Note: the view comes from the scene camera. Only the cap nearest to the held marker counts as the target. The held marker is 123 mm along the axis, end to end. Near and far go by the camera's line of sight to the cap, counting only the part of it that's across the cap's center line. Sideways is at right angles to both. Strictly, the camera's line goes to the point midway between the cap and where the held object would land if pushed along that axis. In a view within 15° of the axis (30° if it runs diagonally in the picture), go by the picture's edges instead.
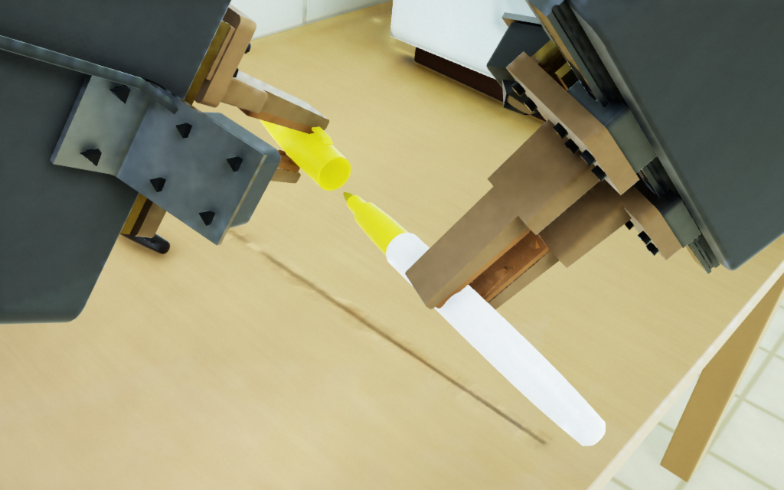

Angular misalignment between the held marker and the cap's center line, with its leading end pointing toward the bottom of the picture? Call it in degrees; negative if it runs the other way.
0
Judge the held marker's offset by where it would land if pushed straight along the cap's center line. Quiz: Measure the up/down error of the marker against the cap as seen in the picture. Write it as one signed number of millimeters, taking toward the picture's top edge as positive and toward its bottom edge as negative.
-2.3 mm
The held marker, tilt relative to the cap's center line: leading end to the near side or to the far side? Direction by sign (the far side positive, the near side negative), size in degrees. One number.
0
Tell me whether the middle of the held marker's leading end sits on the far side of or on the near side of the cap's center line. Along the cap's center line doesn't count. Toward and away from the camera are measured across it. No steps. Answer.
Far side
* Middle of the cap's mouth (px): [334, 173]
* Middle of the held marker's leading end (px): [344, 193]
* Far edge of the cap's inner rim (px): [343, 182]
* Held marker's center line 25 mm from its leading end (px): [382, 230]
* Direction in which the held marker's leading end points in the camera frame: [-0.54, -0.52, 0.66]
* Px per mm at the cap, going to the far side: 2.2
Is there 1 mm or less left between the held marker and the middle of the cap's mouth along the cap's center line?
No
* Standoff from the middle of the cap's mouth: 3.8 mm
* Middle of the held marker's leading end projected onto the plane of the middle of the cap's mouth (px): [339, 187]
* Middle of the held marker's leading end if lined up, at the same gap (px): [339, 179]
